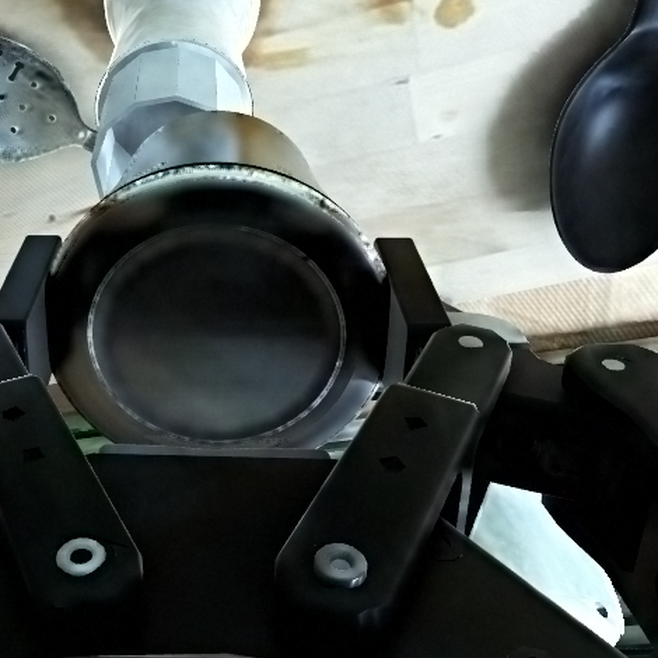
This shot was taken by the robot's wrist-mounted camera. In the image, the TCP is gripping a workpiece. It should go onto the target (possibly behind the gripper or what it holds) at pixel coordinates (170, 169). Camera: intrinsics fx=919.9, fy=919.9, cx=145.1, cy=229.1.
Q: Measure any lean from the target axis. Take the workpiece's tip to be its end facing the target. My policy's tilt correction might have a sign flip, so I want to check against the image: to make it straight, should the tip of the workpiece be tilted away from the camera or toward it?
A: The tip should be tilted toward the camera.
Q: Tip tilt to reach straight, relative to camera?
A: 6° toward the camera.
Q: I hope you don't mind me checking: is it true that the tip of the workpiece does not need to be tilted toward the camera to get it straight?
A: No
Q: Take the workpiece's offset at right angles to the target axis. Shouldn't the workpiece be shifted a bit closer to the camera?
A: No
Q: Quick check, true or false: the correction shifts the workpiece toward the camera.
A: False
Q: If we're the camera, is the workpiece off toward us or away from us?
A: toward us
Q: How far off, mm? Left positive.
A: -12 mm
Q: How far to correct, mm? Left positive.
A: 12 mm
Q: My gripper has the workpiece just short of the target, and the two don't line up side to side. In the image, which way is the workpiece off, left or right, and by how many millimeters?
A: Right, 12 mm
